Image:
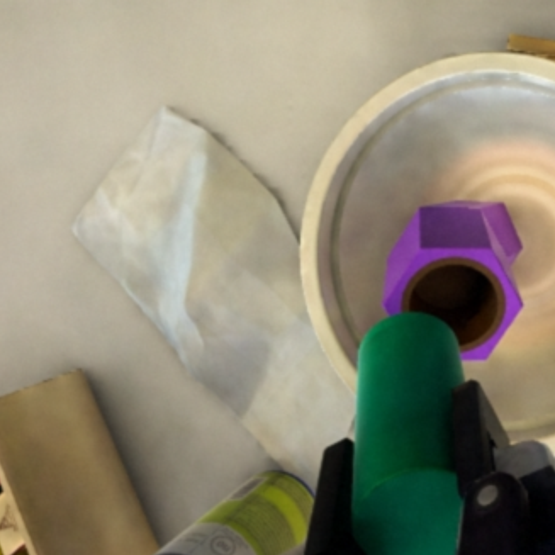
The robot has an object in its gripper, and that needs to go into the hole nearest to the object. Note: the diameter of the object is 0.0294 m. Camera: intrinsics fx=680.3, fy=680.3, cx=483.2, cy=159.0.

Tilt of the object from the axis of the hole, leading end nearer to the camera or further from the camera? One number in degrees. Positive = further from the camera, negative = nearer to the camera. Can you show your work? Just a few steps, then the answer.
Leading end at [409, 354]
50 mm back along its center line: [419, 489]
If it were straight, that would be at [406, 470]
The difference has a component of 21.4 px further from the camera
At about 3.86 px/mm, that's 21.4 / 3.86 = 5.5 mm
Its back end leans asin(5.5 / 50) = 6° that way, so its leading end points nearer to the camera
Final answer: -6
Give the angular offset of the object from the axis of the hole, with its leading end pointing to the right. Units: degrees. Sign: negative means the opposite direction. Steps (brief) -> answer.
Leading end at [409, 354]
50 mm back along its center line: [419, 489]
If it were straight, that would be at [406, 470]
The difference has a component of 12.4 px to the right
At about 4.52 px/mm, that's 12.4 / 4.52 = 2.7 mm
Its back end leans asin(2.7 / 50) = 3° that way, so its leading end points to the left
Final answer: -3
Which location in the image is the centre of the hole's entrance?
[453, 306]
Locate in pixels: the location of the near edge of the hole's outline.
[452, 264]
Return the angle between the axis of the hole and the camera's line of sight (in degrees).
26°
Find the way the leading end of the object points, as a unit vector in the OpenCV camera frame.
[-0.15, -0.34, 0.93]
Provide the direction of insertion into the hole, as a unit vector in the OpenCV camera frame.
[-0.09, -0.23, 0.97]
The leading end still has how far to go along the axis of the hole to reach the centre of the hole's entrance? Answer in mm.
30.6 mm
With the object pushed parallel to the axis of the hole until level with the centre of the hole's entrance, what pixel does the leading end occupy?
[410, 308]
